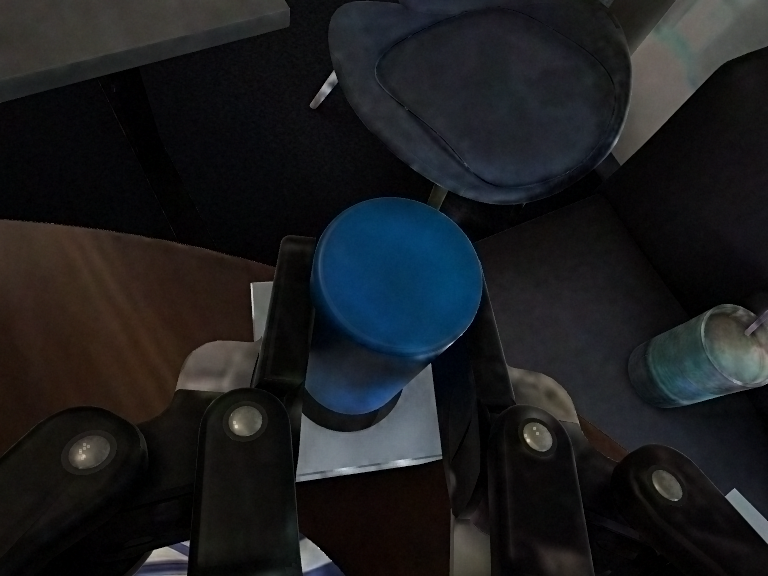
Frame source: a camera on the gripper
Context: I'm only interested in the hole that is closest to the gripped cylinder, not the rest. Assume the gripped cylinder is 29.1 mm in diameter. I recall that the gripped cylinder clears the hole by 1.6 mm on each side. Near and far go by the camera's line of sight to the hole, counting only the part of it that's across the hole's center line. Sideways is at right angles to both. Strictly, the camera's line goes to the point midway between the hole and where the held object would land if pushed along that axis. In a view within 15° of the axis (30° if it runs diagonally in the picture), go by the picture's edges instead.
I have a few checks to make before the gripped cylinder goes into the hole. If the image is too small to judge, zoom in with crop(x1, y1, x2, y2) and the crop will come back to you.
crop(260, 220, 530, 490)
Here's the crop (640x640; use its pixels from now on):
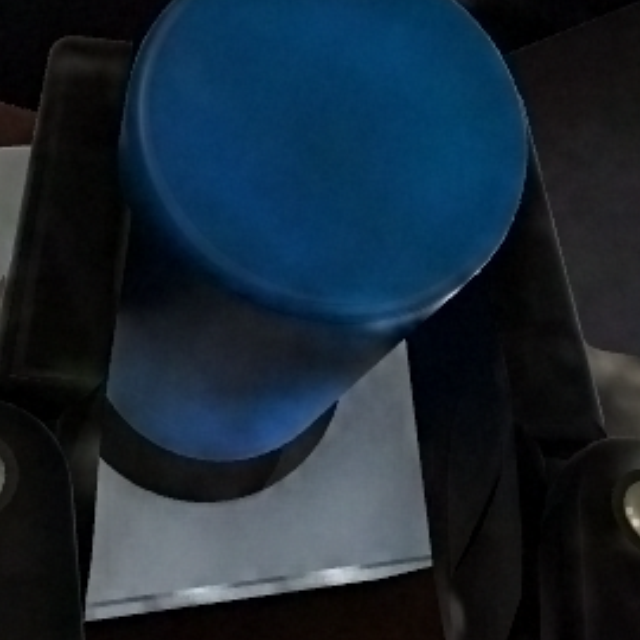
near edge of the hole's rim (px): (130, 482)

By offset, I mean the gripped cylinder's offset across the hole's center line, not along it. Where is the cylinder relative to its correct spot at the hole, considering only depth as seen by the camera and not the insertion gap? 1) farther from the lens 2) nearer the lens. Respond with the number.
1

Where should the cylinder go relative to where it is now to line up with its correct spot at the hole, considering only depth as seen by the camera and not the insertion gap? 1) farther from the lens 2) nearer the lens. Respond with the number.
2
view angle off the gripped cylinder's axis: 16.5°

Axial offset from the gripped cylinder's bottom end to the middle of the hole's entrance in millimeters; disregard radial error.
Can't tell exactly when looking along the axis: probably 0 to 10 mm. A look from the side would settle it.
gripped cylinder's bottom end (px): (217, 332)

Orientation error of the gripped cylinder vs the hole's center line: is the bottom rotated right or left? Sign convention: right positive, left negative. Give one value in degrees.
0.5
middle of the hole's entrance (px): (204, 356)
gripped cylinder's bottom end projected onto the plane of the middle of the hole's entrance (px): (214, 337)
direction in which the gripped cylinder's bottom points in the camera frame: [-0.19, 0.37, 0.91]
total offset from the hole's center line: 2.5 mm
